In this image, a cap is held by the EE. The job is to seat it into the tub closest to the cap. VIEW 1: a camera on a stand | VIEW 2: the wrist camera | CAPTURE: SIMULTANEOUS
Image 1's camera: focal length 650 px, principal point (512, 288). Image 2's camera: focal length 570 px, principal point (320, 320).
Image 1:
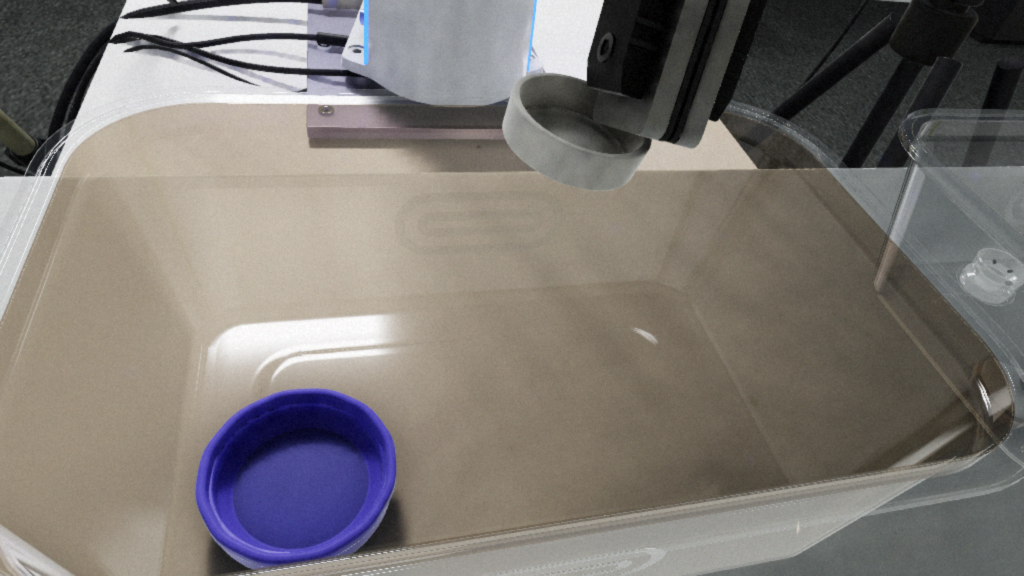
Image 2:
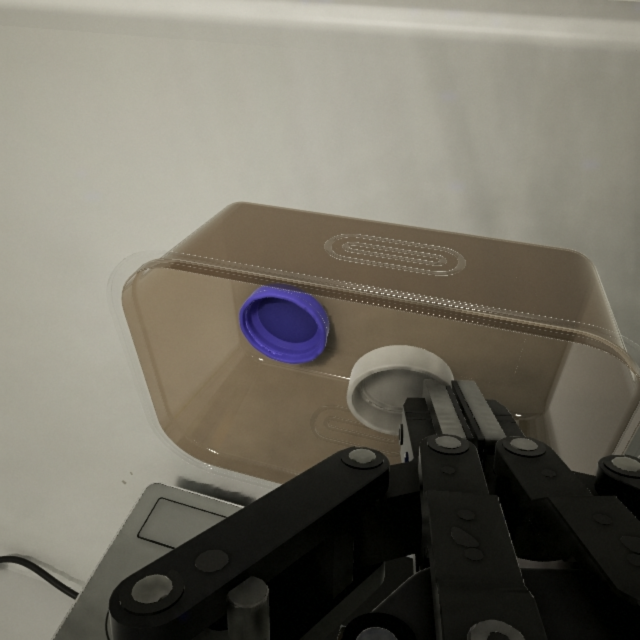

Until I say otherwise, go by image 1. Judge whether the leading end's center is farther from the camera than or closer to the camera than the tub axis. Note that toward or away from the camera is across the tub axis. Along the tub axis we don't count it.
Farther
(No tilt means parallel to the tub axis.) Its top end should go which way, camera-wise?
Toward the camera.
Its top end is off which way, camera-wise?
Away from the camera.
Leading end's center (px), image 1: (568, 146)
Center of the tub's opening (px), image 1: (526, 248)
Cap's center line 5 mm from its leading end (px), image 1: (577, 127)
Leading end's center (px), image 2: (401, 380)
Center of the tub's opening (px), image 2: (351, 421)
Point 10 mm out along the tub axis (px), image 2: (343, 444)
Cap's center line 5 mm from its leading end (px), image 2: (400, 393)
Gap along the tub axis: 3.3 mm
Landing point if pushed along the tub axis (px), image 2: (403, 373)
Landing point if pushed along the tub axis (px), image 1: (565, 159)
